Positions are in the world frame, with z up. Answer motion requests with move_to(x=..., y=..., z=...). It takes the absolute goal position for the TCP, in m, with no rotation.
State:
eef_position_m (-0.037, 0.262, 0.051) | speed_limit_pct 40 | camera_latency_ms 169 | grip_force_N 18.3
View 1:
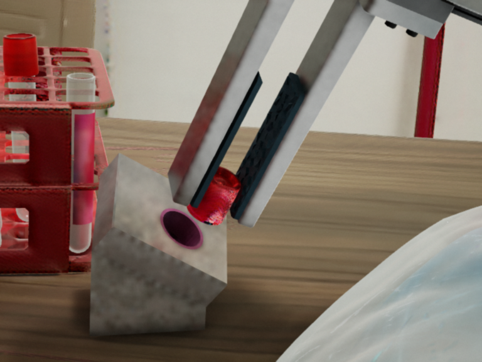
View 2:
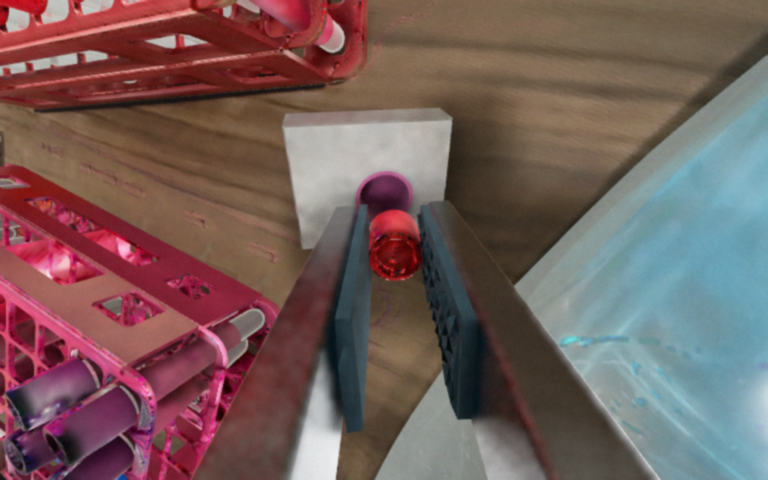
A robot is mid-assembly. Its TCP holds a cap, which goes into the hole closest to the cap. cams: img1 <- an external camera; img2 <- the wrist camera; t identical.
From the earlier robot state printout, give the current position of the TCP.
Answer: (-0.037, 0.262, 0.051)
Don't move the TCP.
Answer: move_to(x=-0.037, y=0.262, z=0.051)
